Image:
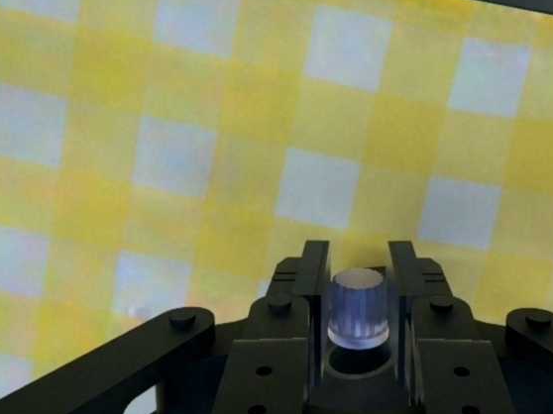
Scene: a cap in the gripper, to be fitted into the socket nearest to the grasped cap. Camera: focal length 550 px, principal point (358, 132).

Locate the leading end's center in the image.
(358, 332)
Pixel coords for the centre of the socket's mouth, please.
(360, 354)
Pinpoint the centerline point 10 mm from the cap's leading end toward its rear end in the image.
(358, 299)
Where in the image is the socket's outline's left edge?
(328, 360)
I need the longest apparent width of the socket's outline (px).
64
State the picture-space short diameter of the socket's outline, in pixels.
36
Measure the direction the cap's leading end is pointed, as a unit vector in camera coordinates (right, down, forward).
[-0.01, 0.98, 0.18]
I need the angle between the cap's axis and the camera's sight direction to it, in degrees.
60
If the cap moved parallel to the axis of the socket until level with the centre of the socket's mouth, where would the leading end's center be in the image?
(361, 353)
